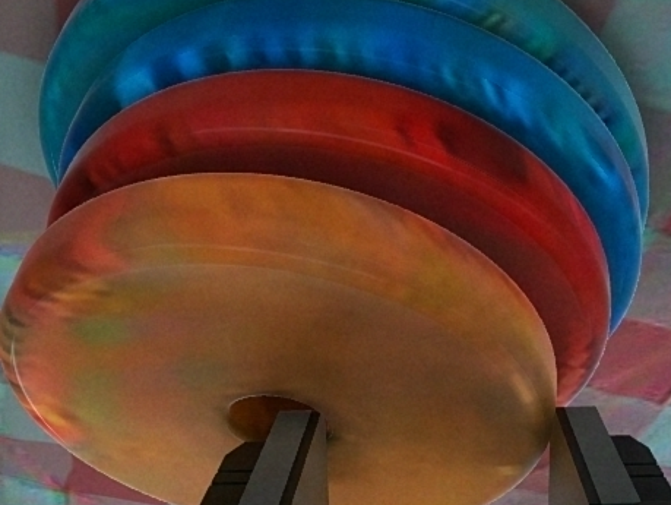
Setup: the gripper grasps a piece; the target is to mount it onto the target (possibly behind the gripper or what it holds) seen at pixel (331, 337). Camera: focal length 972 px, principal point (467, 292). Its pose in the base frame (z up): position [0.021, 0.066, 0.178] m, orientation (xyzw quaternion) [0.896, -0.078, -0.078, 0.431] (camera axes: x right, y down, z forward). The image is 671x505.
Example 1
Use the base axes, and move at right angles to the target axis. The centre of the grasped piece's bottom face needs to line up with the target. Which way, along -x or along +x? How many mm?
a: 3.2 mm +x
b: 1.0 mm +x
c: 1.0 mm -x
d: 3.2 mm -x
a
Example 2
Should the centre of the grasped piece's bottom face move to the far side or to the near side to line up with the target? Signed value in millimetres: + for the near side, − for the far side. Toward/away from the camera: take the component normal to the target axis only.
-4.5
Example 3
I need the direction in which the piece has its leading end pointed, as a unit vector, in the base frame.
[0.00, 0.00, -1.00]
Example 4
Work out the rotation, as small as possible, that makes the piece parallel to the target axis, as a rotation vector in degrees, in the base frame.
[0, 0, 0]
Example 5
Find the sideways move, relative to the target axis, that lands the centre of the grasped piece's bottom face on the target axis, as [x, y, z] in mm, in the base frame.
[3.2, -6.5, 0.0]
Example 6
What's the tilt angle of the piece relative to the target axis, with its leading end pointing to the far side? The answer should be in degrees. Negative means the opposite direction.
0
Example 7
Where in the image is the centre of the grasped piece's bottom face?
(294, 348)
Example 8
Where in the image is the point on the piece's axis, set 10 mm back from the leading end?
(283, 399)
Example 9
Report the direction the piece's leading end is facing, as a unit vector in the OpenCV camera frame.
[0.07, -0.78, 0.62]
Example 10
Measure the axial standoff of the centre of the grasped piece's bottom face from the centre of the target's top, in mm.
6.6 mm
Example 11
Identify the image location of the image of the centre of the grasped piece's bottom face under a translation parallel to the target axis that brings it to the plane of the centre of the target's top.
(301, 316)
